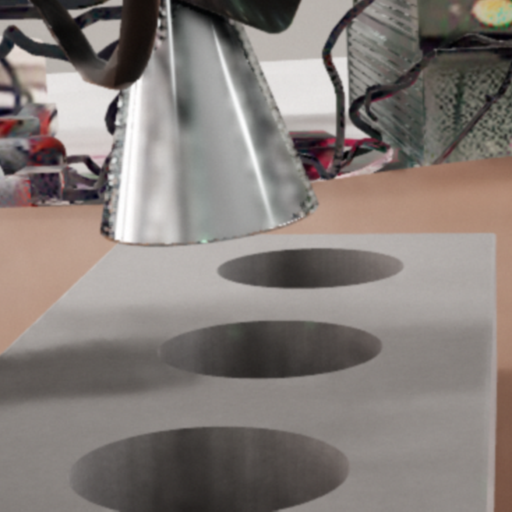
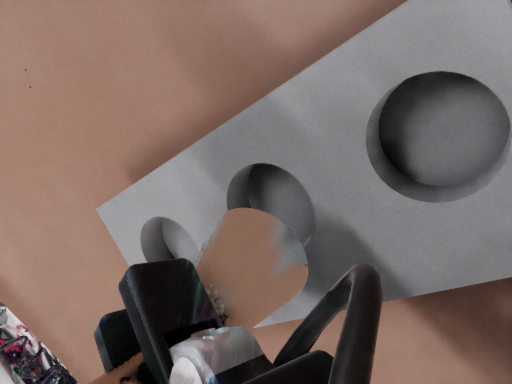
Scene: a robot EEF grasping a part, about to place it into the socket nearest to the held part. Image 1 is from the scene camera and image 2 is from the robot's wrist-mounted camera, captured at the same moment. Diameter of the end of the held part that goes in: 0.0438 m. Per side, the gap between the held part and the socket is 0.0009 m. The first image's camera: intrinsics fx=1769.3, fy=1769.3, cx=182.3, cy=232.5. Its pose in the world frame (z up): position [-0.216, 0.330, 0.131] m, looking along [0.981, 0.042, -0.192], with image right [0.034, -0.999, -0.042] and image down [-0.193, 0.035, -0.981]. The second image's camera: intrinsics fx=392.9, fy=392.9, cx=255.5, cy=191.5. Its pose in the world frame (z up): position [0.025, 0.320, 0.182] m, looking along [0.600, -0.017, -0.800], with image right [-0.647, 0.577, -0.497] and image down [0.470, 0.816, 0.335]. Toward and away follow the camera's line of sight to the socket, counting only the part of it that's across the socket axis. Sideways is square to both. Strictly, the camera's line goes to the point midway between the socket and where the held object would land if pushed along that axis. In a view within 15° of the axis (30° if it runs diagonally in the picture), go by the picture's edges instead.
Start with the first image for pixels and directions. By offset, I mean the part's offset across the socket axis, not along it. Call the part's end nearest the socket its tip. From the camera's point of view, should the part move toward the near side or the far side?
Toward the far side.
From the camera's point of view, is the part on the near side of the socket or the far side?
The near side.
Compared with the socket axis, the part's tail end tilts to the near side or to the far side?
near side
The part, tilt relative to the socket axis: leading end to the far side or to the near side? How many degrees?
2 degrees to the far side
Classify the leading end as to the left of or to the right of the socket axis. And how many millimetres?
11.2 mm left
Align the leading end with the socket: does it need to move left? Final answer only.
no
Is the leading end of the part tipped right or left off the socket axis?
right
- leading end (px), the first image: (209,218)
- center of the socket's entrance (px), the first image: (269,347)
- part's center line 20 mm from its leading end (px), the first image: (196,119)
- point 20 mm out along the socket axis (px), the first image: (266,251)
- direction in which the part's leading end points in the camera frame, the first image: [0.13, 0.97, 0.22]
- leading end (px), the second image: (255,257)
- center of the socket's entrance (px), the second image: (268,211)
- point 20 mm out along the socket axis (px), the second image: (245,229)
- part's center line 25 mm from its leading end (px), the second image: (225,295)
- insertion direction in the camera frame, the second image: [0.50, -0.34, 0.80]
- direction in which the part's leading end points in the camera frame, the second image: [0.42, -0.39, 0.82]
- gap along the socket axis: 27.7 mm
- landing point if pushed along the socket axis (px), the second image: (286,228)
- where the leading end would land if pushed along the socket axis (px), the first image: (214,352)
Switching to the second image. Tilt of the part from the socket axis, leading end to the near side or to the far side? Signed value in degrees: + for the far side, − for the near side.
+1
